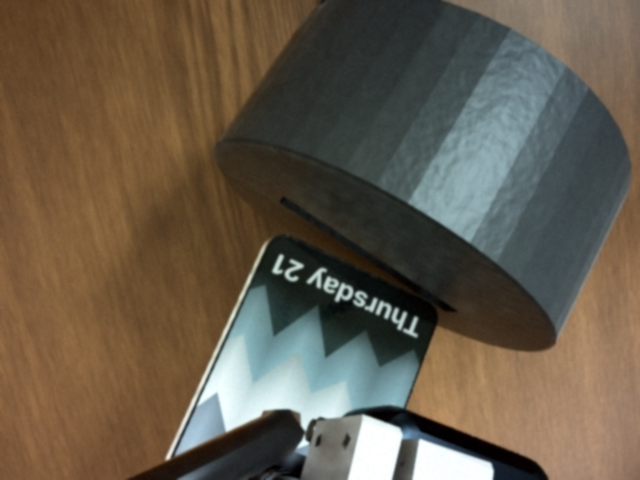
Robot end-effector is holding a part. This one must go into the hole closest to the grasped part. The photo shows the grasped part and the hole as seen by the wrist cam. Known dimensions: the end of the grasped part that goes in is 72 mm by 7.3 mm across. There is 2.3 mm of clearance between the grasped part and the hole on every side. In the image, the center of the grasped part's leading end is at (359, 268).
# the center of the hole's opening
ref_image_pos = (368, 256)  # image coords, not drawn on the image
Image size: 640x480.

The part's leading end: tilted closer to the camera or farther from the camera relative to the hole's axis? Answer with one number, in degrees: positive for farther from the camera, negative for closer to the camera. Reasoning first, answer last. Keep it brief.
If it were straight, the part would be seen about 79° from end-on
It's seen about 81° from end-on
Its back end leans 81 - 79 = 2° farther from the camera, so its leading end points closer to the camera
Answer: -2
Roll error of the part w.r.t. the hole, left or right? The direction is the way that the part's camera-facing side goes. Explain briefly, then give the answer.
Across its leading end, its midline runs from (280, 230) to (434, 303)
Matched to the hole, that would run from (280, 231) to (435, 303)
So it's rolled about 2° right
Answer: right
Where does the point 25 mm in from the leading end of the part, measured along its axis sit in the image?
(333, 331)
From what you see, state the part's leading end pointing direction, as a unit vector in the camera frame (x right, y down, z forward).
[0.39, -0.90, 0.19]
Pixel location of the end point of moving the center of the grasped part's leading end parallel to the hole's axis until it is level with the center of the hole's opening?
(366, 257)
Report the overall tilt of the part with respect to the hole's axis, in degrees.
8
